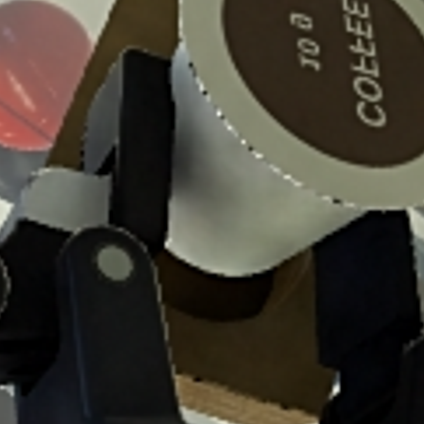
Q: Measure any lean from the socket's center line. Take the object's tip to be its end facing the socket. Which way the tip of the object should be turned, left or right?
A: It should be turned to the right.

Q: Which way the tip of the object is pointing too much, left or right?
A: It points too much to the left.

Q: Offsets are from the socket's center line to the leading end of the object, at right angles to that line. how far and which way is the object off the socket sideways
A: 4.8 mm left

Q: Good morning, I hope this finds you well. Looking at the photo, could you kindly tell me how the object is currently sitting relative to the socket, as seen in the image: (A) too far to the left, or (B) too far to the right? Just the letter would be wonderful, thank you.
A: A

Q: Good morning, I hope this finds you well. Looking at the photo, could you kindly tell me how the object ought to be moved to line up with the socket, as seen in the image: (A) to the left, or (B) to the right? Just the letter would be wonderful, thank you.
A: B

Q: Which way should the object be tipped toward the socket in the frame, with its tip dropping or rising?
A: rising
